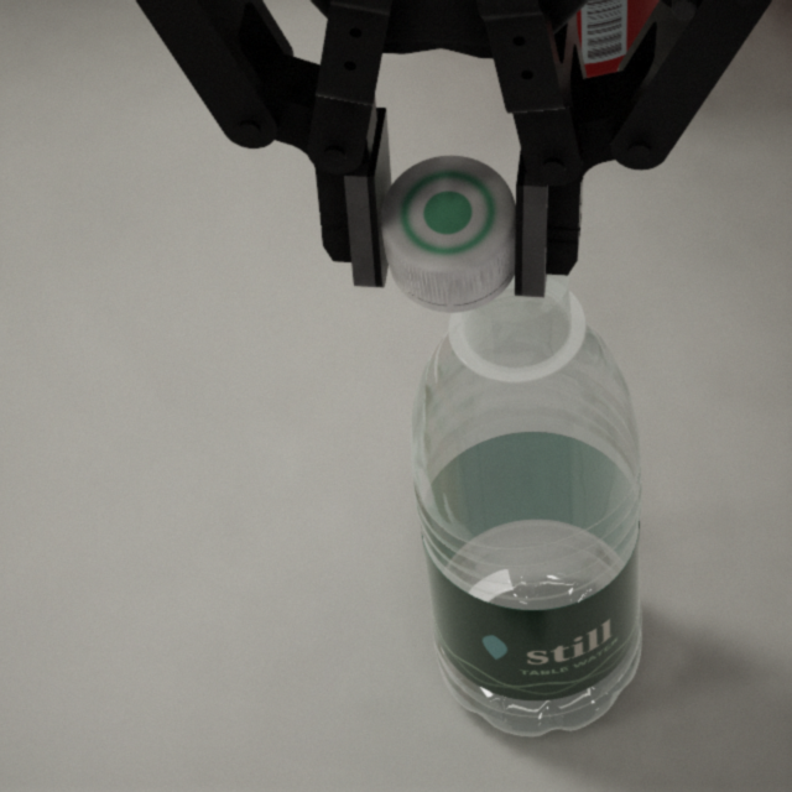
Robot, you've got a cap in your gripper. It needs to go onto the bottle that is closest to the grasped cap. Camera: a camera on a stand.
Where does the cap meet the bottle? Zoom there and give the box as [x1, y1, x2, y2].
[290, 140, 660, 510]
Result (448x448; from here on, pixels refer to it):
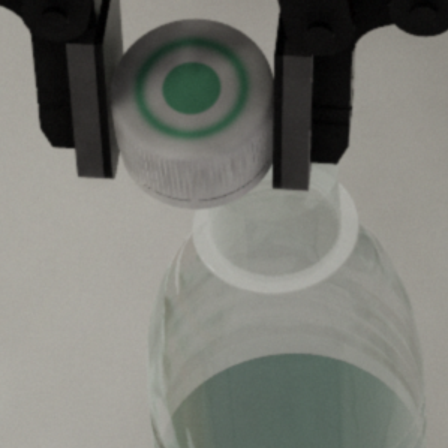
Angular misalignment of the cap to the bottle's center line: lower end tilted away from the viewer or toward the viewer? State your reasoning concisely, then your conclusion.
Lower end at [199, 138]
10 mm back along its center line: [195, 113]
If it were straight, that would be at [196, 105]
The difference has a component of 7.3 px toward the viewer
At about 4.22 px/mm, that's 7.3 / 4.22 = 1.7 mm
Its upper end leans asin(1.7 / 10) = 10° that way, so its lower end points away from the viewer
=> Away
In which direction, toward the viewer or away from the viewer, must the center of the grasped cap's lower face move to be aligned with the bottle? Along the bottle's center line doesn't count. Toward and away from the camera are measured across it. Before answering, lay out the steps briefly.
Lower end at [199, 138], bottle at [271, 167]
Gap along the axis ≈ 6.3 mm
Pushed straight on, it lands at [200, 159]
Its miss has a component of 13.3 px away from the viewer
Scale that way ≈ 4.19 px/mm
Offset = 13.3 / 4.19 = 3.2 mm
=> Toward
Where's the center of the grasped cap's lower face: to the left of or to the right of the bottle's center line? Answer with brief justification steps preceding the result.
Lower end at [199, 138], bottle at [271, 167]
Gap along the axis ≈ 6.3 mm
Pushed straight on, it lands at [200, 159]
Its miss has a component of 70.0 px to the left
Scale that way ≈ 5.3 px/mm
Offset = 70.0 / 5.3 = 13.2 mm
=> Left
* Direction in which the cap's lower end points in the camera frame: [0.09, 0.42, 0.90]
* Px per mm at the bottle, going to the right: 5.3
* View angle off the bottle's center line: 38°
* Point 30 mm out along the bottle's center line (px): [265, 65]
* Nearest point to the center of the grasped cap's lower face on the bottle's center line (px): [270, 146]
